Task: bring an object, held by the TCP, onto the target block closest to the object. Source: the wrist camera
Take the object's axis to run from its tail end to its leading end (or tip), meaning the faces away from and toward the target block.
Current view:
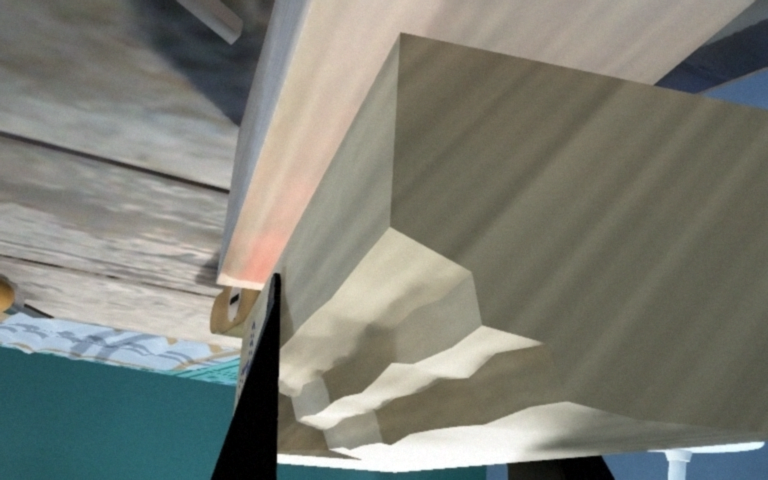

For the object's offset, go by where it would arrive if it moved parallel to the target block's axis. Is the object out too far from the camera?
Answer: Yes
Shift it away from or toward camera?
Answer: Toward
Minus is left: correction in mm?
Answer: -4 mm
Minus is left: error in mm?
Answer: 4 mm
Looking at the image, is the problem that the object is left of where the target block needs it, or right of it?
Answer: It's right of it.
